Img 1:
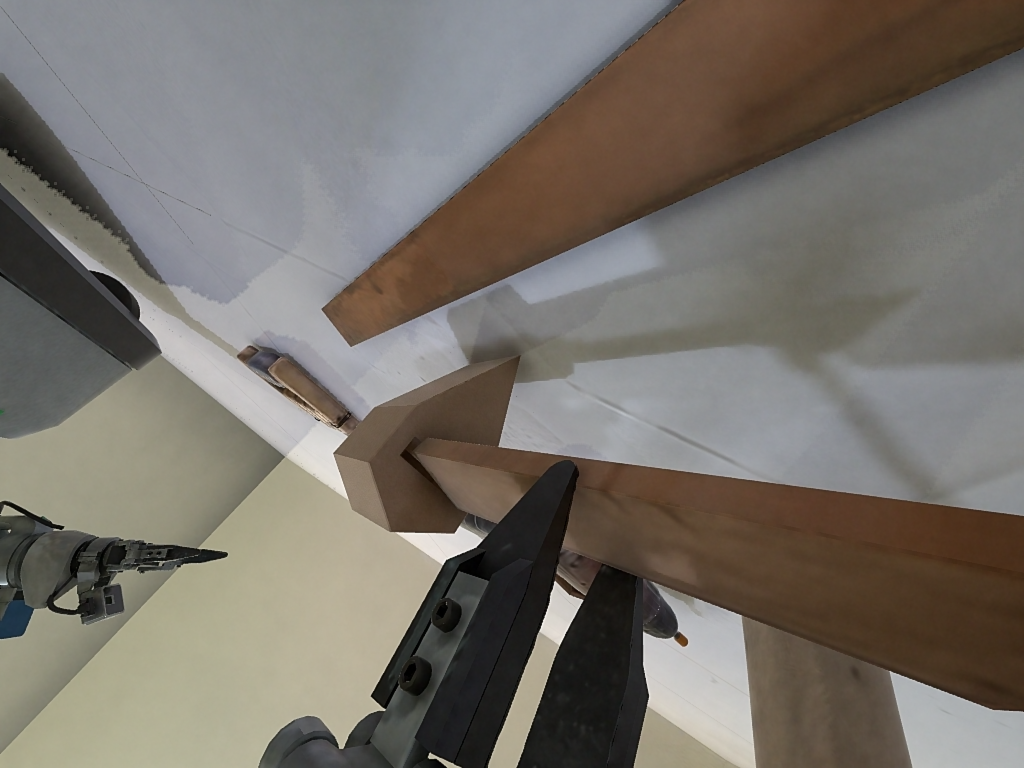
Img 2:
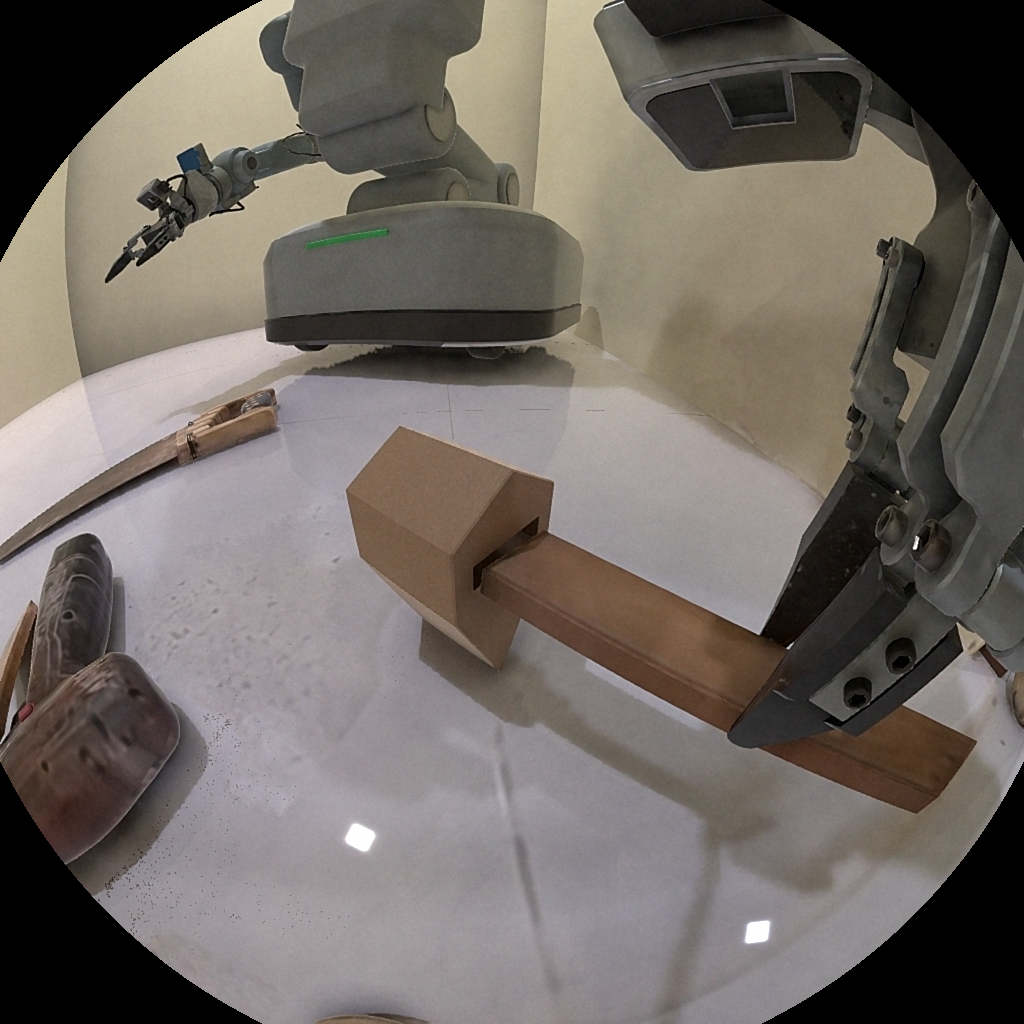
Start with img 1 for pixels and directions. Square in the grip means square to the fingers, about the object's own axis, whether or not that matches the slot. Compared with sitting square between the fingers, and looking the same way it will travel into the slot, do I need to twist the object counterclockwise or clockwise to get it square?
counterclockwise
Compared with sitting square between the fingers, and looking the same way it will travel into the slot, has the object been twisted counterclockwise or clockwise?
clockwise
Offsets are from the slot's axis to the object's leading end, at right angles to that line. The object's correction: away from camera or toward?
Toward the camera.
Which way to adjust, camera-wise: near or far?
Near.
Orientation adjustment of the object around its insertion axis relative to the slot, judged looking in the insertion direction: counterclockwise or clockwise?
counterclockwise
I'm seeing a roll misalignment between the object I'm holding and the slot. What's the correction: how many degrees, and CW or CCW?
9.0° CCW
